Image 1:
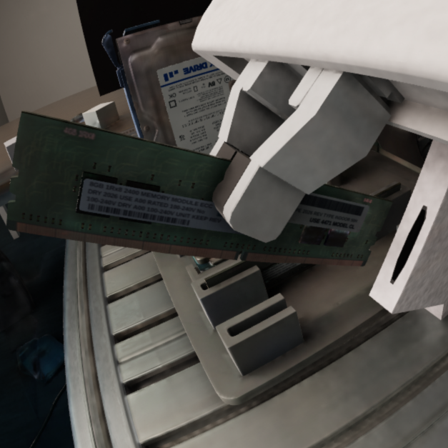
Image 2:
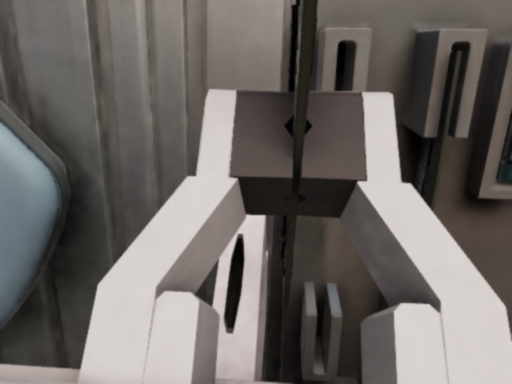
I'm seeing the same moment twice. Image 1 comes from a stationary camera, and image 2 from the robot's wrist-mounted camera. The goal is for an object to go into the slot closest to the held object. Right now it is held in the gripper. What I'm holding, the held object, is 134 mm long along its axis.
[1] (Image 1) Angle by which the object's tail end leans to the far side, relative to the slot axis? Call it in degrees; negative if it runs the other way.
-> -1
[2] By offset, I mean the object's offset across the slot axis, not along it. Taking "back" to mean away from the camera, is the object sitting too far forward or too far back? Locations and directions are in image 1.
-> too far back
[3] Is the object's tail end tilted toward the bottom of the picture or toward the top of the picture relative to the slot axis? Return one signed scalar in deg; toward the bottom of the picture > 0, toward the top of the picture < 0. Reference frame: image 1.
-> -2
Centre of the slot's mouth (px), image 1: (408, 246)
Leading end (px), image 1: (377, 234)
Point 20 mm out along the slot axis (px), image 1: (376, 244)
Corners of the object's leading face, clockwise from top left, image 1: (390, 200), (393, 201), (364, 266), (362, 264)
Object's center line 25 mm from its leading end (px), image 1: (335, 228)
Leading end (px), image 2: (285, 273)
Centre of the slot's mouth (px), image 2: (235, 279)
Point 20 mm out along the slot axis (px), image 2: (230, 248)
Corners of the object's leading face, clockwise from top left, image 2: (284, 232), (288, 232), (286, 321), (281, 320)
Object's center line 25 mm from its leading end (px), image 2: (288, 234)
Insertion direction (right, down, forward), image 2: [0.03, 0.62, 0.79]
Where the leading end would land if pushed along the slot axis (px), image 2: (285, 274)
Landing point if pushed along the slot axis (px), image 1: (379, 234)
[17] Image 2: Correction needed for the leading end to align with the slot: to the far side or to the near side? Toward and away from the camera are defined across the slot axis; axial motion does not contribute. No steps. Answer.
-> Near side
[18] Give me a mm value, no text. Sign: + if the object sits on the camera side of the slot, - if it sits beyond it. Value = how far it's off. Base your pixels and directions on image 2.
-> -1
